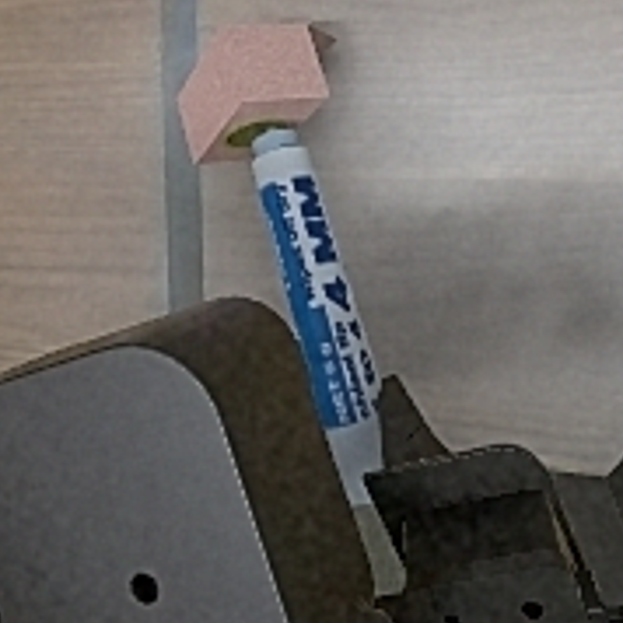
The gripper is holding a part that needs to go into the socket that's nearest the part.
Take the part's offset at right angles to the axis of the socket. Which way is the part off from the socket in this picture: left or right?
right
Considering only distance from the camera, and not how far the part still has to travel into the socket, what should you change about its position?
Move it farther from the camera
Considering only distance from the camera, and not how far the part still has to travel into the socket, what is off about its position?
It is too close to the camera
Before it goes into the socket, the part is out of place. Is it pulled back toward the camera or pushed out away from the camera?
Pulled back
